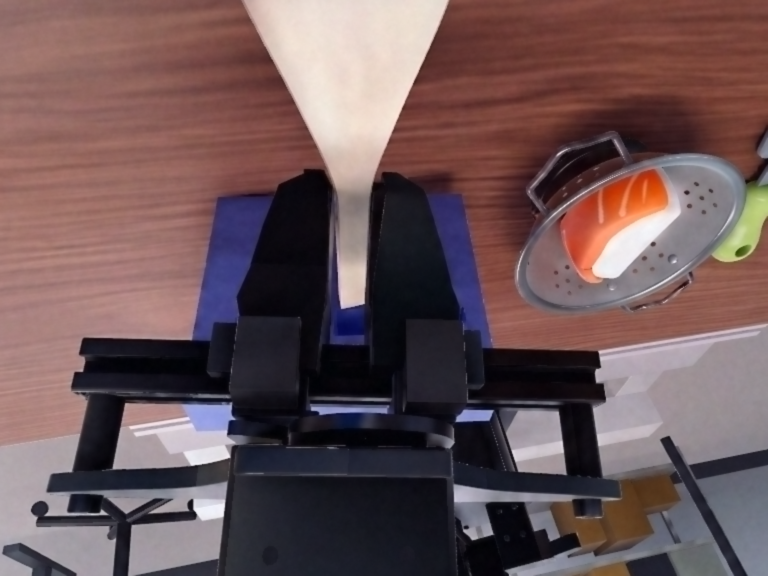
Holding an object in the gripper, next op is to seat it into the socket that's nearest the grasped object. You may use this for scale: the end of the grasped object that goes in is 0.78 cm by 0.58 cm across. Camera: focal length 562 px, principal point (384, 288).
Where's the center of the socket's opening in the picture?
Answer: (351, 322)
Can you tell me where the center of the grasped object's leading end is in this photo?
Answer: (351, 299)
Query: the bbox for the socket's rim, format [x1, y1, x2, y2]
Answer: [333, 308, 371, 335]
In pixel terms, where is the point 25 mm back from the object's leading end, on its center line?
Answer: (350, 265)
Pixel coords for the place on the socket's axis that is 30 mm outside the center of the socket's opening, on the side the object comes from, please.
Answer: (350, 264)
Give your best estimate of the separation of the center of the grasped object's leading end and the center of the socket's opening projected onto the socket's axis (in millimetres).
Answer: 12.8
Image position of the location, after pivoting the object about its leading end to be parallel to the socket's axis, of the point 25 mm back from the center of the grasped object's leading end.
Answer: (350, 246)
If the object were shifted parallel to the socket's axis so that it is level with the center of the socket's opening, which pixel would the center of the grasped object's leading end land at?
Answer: (352, 322)
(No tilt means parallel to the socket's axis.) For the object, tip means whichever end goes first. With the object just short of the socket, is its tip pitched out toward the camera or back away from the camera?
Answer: Back away from the camera
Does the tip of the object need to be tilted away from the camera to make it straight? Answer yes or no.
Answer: no
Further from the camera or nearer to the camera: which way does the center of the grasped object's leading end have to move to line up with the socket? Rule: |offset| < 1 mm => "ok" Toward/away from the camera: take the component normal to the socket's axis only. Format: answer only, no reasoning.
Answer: ok
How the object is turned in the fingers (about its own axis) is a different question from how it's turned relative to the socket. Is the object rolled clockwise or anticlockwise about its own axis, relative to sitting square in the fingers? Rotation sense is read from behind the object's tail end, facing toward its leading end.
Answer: Anticlockwise
